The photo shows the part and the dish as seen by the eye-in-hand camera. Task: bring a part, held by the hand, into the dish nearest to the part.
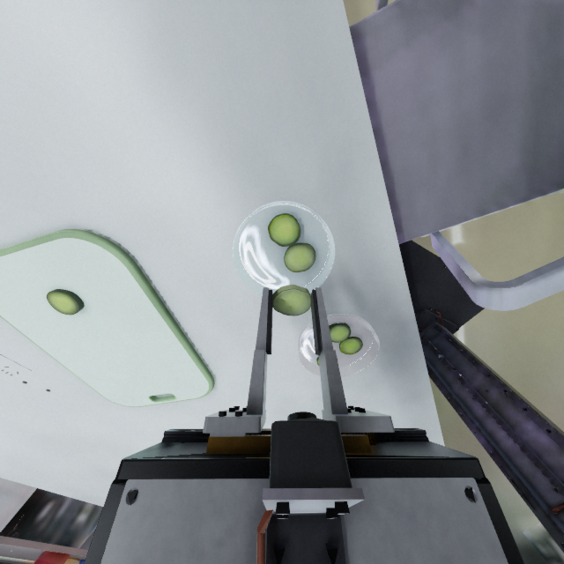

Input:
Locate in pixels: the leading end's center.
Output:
(291, 298)

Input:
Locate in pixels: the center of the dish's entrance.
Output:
(283, 258)

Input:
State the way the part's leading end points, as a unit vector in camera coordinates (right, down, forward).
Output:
[-0.01, -0.62, 0.79]

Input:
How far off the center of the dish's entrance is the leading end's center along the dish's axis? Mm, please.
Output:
Unclear from this far: about 30 to 48 mm. A closer look would settle it.

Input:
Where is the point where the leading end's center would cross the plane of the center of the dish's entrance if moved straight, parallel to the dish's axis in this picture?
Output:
(289, 278)

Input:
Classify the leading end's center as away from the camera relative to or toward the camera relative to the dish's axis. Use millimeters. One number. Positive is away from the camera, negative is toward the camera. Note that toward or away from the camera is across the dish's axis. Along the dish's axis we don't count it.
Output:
21.4

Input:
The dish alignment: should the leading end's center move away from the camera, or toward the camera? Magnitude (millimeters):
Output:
toward, 21.4 mm
